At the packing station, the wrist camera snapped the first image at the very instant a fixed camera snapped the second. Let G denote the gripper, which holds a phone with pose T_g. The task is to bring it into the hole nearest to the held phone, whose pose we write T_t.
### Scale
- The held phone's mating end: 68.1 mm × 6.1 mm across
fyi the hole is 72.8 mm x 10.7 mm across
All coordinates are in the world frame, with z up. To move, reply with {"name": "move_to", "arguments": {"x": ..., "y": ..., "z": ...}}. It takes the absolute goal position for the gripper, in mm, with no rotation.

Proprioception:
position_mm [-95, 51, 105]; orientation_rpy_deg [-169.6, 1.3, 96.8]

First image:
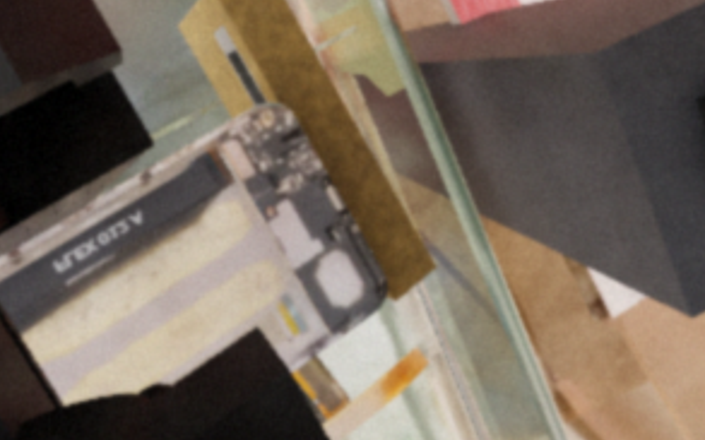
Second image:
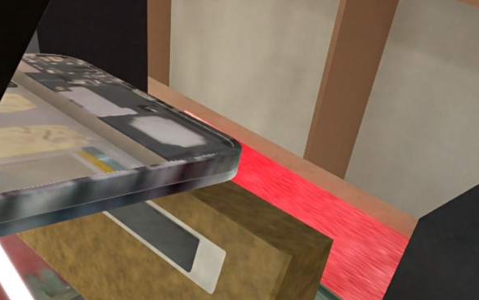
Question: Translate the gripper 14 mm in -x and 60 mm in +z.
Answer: {"name": "move_to", "arguments": {"x": -109, "y": 51, "z": 165}}
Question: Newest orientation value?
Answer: [-169.6, 1.3, 96.8]
